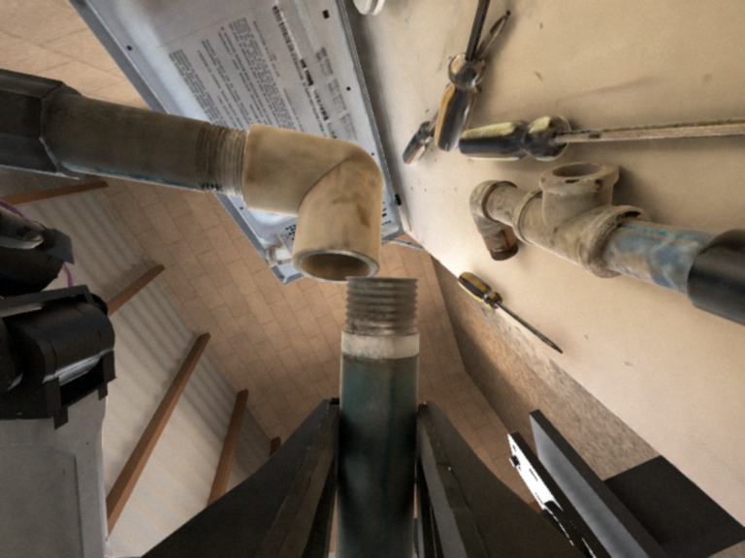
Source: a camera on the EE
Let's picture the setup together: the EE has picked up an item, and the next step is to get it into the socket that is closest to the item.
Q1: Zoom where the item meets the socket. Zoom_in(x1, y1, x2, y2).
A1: zoom_in(130, 98, 590, 558)
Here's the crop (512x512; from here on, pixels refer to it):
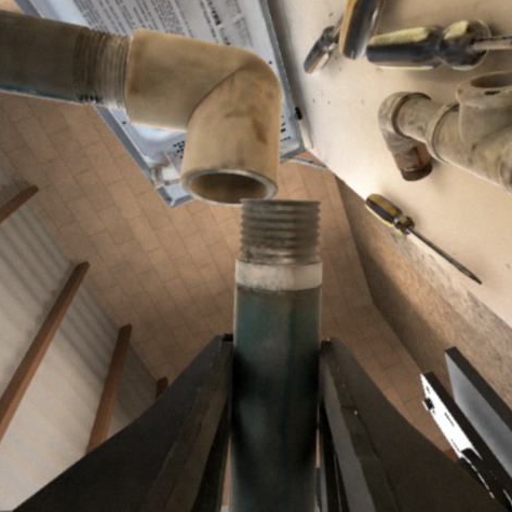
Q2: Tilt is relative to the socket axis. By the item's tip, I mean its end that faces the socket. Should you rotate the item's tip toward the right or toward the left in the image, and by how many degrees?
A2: Toward the right, 2°
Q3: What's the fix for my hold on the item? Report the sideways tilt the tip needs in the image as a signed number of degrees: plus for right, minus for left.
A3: 2°
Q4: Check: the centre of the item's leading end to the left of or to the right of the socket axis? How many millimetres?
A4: right, 13.6 mm
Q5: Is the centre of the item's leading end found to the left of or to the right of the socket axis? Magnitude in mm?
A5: right, 13.6 mm
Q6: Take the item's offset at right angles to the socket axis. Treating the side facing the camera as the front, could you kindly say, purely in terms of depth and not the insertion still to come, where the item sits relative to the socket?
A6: In front of it
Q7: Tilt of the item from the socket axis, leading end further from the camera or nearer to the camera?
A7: nearer
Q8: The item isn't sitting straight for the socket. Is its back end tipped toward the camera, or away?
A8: Away
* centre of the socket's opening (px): (229, 189)
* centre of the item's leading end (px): (280, 200)
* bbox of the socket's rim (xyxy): [190, 173, 266, 203]
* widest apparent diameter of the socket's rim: 76 px
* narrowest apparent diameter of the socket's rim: 29 px
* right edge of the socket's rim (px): (267, 192)
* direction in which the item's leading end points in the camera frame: [0.03, -1.00, 0.01]
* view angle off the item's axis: 89°
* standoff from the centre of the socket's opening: 6.4 mm
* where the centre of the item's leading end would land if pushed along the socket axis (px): (281, 176)
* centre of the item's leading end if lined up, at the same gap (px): (227, 211)
